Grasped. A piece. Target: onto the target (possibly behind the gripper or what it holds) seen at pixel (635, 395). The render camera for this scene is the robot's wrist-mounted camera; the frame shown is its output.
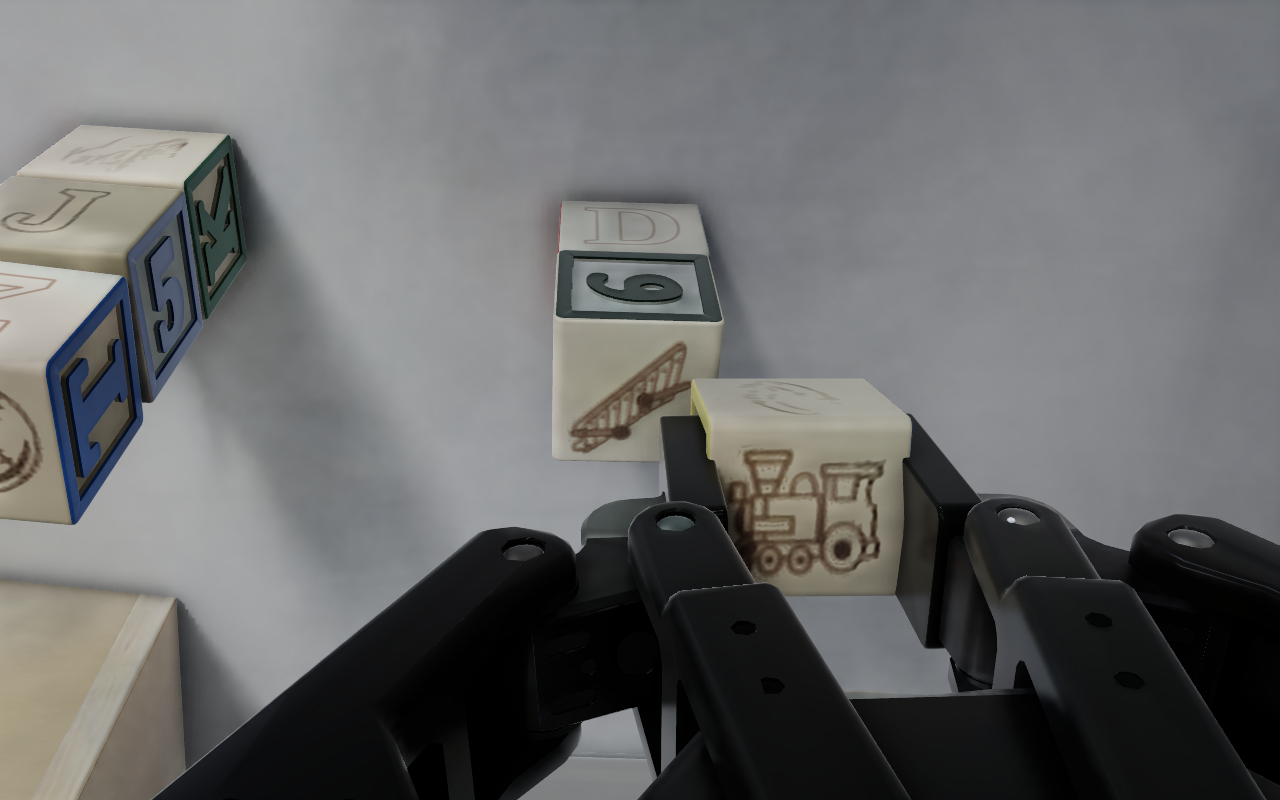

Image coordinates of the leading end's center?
[774, 455]

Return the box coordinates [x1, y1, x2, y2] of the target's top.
[551, 317, 725, 465]

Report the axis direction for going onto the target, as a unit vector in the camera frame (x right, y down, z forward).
[-0.04, -0.53, 0.84]

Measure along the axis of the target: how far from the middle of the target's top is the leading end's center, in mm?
12 mm

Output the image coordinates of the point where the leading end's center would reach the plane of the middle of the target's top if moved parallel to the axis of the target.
[764, 417]

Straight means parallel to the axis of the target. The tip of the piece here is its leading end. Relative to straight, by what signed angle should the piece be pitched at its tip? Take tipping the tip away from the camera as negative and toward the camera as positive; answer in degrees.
+19°

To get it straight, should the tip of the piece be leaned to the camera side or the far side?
Lean it 19° to the camera side.

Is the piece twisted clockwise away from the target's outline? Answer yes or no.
No

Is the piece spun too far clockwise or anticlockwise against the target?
anticlockwise

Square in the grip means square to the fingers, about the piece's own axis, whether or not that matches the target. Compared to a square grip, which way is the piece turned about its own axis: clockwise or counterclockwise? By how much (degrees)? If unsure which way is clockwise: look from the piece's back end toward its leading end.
clockwise, 1 deg

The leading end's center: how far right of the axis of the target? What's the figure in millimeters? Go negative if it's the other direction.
+23

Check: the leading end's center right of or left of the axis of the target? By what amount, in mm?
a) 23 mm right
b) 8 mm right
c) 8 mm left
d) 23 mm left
a

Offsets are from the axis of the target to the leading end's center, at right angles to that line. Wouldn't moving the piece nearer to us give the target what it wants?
Yes

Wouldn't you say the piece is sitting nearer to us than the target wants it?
No
